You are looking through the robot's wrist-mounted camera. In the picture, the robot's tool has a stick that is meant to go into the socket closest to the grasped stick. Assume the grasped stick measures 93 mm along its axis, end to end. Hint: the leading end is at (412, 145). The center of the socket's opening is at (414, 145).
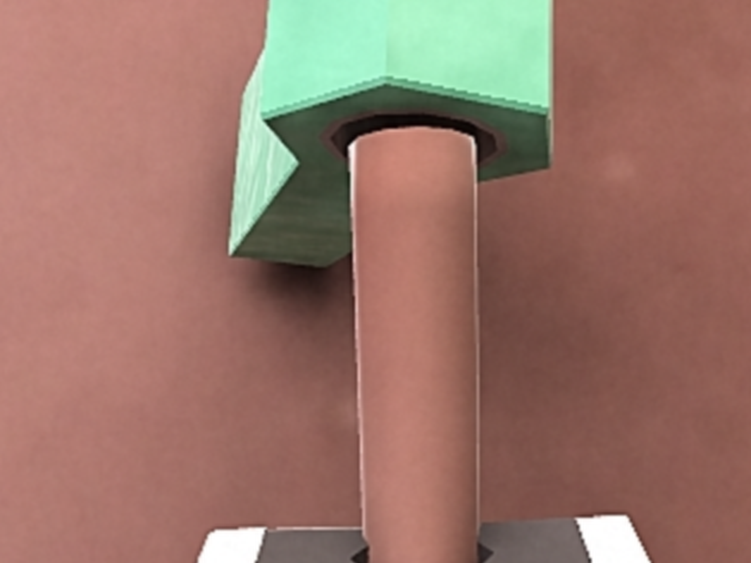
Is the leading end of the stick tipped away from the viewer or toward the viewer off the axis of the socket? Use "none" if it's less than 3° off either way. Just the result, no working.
Toward

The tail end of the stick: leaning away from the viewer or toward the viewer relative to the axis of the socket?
Away

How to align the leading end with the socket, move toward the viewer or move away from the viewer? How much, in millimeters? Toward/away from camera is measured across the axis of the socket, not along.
Away, 7.5 mm

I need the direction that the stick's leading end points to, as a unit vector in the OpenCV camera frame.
[-0.03, -0.98, 0.17]

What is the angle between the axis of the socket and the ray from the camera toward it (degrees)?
70°

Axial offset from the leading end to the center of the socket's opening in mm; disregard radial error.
2.7 mm

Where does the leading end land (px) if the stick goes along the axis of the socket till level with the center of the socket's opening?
(413, 118)

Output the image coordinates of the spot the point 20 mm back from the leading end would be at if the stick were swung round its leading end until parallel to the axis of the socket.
(404, 360)
